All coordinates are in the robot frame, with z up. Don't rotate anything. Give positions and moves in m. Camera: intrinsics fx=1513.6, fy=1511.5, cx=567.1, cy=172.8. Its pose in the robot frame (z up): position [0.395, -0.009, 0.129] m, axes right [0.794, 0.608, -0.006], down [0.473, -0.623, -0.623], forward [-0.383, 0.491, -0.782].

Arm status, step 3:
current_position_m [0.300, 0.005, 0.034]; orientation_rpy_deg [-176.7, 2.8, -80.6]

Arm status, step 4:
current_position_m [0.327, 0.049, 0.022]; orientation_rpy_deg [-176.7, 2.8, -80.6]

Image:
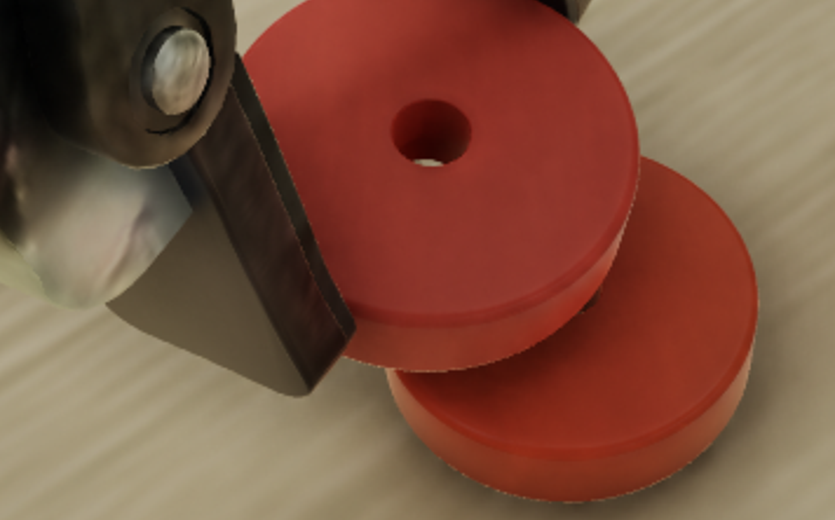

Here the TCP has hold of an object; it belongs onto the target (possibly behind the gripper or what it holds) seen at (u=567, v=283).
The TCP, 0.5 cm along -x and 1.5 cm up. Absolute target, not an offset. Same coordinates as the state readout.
[0.322, 0.049, 0.037]
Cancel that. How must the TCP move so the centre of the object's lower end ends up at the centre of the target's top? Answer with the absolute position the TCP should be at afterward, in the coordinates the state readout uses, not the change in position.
[0.339, 0.054, 0.012]
